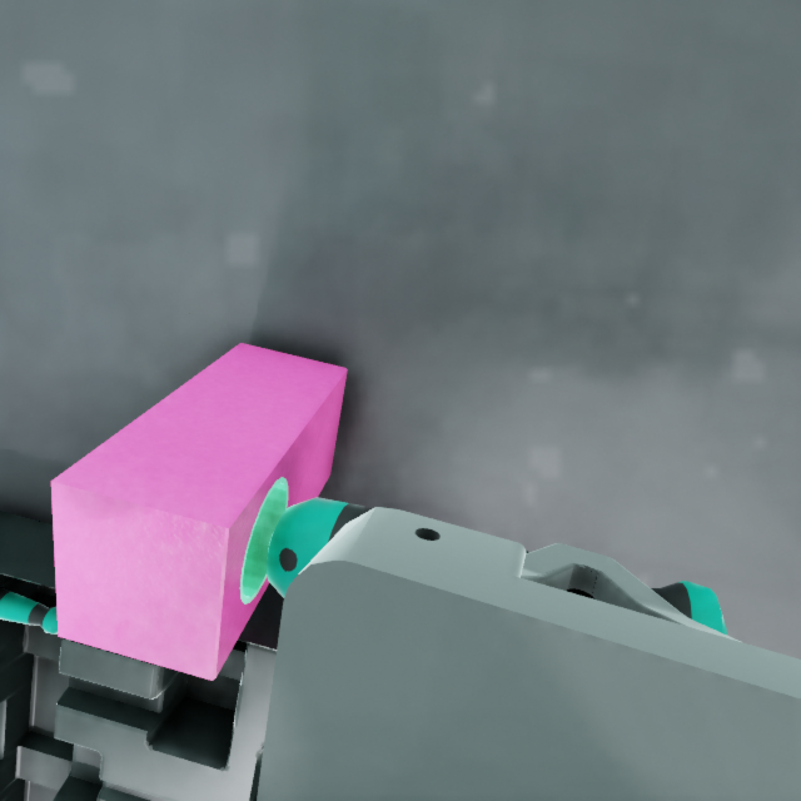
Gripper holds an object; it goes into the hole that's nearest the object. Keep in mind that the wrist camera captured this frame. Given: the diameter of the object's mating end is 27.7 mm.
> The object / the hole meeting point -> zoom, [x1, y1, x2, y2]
[170, 440, 380, 650]
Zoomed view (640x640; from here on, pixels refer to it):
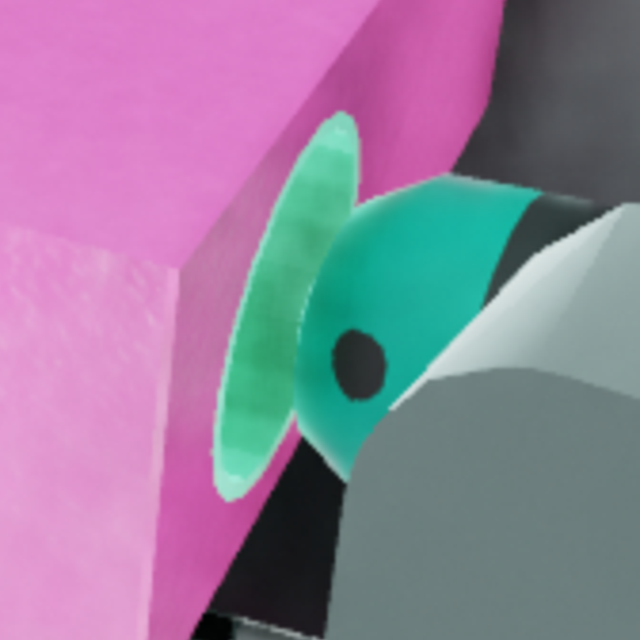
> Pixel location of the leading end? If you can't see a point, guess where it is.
(321, 311)
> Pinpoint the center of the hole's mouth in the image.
(292, 302)
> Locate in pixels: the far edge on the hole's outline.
(328, 312)
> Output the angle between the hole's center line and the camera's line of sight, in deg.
77°
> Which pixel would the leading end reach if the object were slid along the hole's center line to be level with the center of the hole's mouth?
(298, 305)
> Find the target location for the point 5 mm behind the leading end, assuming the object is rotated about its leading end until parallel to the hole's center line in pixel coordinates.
(378, 327)
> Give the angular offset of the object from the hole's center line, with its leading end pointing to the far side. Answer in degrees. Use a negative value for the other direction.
6
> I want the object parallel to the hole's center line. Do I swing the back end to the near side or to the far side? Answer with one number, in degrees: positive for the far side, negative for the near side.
6
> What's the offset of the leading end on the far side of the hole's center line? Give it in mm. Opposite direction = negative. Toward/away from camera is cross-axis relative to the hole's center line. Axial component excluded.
2.5
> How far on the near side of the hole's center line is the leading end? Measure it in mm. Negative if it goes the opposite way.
-2.5
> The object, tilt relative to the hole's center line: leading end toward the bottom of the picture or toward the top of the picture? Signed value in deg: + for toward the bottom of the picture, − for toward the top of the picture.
1
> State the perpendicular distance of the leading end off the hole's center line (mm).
2.5 mm
